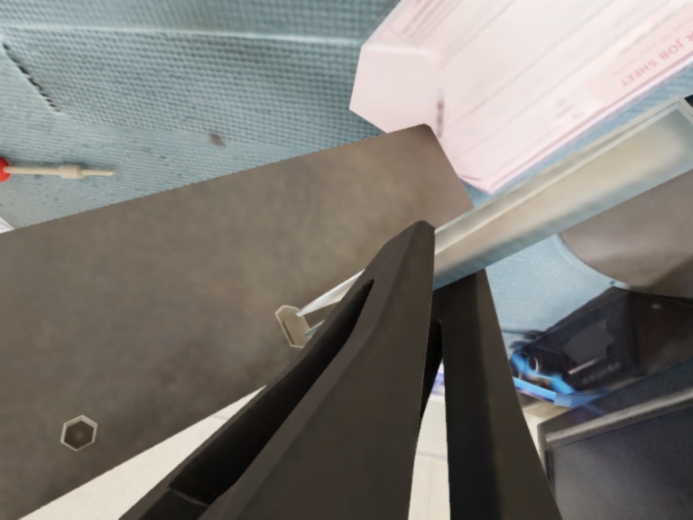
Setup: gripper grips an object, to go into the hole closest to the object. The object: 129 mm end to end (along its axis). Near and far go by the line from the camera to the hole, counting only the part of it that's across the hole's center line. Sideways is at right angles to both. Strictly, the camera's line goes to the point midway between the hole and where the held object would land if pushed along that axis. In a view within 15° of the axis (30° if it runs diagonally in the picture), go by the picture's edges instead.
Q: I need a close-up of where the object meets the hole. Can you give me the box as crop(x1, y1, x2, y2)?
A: crop(240, 260, 350, 370)
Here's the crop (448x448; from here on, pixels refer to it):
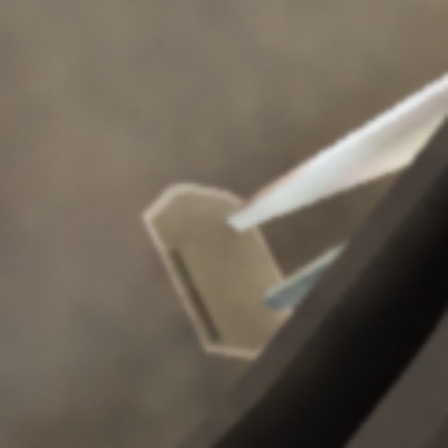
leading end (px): (253, 260)
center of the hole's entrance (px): (225, 274)
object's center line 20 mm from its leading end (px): (348, 213)
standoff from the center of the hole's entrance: 5.3 mm
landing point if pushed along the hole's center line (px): (229, 274)
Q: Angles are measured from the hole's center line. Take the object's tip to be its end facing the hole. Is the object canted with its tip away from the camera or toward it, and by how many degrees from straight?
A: Tip away from the camera, 3°
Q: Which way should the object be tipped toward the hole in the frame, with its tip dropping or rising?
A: dropping
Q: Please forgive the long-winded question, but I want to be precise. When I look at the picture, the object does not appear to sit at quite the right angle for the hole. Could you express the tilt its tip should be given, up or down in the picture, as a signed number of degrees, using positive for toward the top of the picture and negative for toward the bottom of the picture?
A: -2°
